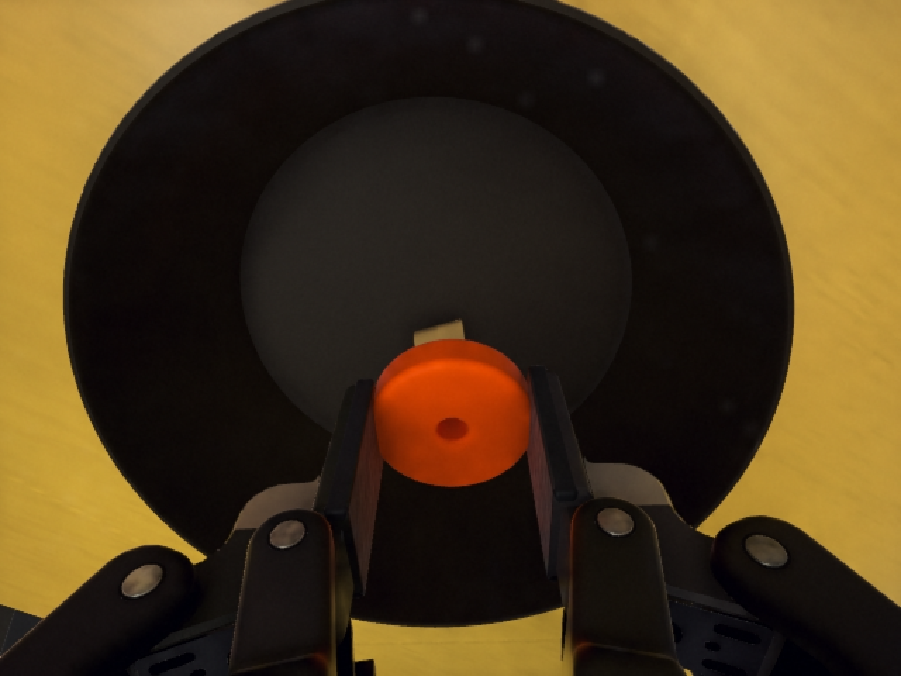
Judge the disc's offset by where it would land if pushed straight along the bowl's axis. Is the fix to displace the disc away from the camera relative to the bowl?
Yes

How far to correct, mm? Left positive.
5.3 mm

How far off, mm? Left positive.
-5.3 mm

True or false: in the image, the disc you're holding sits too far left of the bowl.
False

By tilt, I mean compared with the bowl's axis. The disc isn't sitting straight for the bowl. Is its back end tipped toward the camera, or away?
Away

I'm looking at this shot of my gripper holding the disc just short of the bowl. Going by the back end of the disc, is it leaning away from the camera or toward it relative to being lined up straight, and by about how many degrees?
Away from the camera, 5.3°
